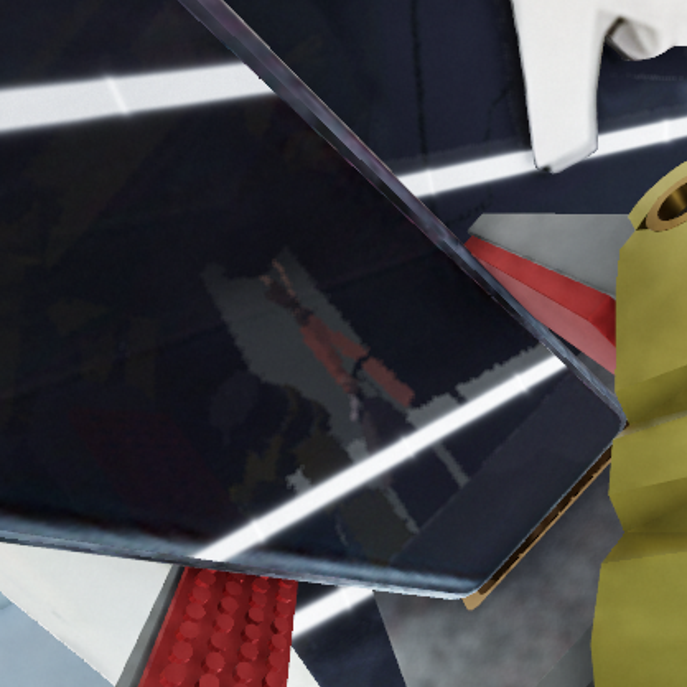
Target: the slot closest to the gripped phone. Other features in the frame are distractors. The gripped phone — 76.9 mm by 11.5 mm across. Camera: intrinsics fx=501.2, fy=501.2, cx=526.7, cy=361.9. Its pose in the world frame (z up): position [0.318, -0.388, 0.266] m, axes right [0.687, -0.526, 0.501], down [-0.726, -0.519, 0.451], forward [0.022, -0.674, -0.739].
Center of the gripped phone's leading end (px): [543, 498]
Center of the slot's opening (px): [555, 493]
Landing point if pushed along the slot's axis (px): [550, 503]
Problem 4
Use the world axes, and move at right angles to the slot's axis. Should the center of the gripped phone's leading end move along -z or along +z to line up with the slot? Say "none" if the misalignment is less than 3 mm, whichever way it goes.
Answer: none
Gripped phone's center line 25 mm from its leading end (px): [502, 479]
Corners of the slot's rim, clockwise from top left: [624, 396], [649, 415], [481, 598], [465, 569]
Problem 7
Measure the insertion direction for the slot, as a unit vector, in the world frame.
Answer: [0.00, -1.00, 0.00]
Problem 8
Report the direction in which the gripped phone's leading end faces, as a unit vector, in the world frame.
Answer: [0.04, -0.99, -0.14]
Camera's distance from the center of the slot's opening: 16.8 cm
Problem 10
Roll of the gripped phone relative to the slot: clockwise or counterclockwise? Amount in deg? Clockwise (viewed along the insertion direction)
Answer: 1° clockwise
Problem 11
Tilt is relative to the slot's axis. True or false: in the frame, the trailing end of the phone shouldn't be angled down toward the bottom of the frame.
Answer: True
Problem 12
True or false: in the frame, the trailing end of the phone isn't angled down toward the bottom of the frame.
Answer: False
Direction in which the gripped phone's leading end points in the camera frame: [0.48, 0.42, 0.77]
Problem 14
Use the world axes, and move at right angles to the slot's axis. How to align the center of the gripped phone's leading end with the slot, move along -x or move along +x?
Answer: +x
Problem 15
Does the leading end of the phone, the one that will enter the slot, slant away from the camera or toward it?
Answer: away
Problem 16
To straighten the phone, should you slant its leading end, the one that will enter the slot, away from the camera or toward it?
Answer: toward
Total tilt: 8°
